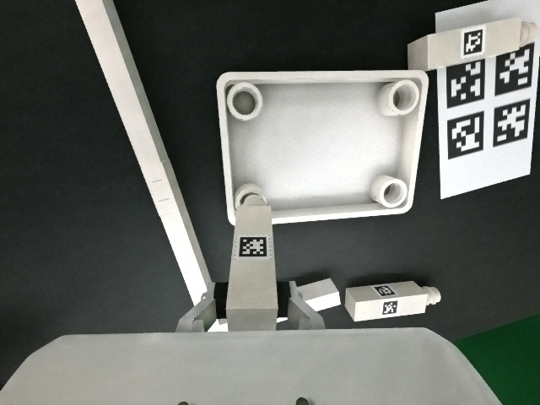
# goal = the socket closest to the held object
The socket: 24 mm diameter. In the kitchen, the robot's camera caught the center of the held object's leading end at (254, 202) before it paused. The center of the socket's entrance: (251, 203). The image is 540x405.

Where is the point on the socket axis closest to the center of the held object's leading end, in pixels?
(251, 206)
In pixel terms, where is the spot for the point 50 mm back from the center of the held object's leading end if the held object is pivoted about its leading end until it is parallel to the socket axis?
(258, 219)
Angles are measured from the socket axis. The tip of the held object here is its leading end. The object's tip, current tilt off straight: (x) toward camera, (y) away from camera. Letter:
x
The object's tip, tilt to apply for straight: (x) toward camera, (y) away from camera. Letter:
y
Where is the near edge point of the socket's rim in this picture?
(248, 192)
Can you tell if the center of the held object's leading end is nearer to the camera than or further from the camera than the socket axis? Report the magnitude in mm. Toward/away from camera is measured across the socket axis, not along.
nearer, 3.3 mm
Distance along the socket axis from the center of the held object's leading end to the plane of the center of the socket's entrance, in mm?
Hard to tell at this size: roughly 0 to 26 mm. A closer look would help.
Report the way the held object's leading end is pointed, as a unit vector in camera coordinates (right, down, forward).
[-0.04, -0.58, 0.81]
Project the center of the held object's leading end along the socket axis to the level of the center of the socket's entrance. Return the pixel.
(253, 200)
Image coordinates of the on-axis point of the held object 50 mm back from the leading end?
(253, 236)
